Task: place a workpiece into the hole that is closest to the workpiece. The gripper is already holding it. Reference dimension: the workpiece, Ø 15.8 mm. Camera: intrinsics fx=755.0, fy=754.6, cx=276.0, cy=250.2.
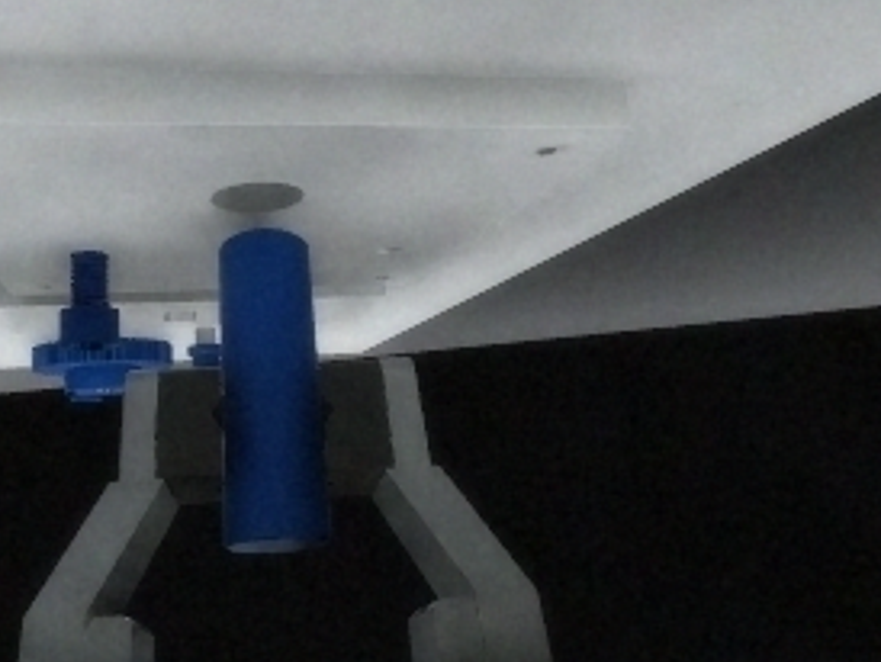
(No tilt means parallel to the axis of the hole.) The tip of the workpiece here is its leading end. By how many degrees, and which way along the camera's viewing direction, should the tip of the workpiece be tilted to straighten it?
13° toward the camera
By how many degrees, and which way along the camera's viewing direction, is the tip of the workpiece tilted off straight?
13° away from the camera
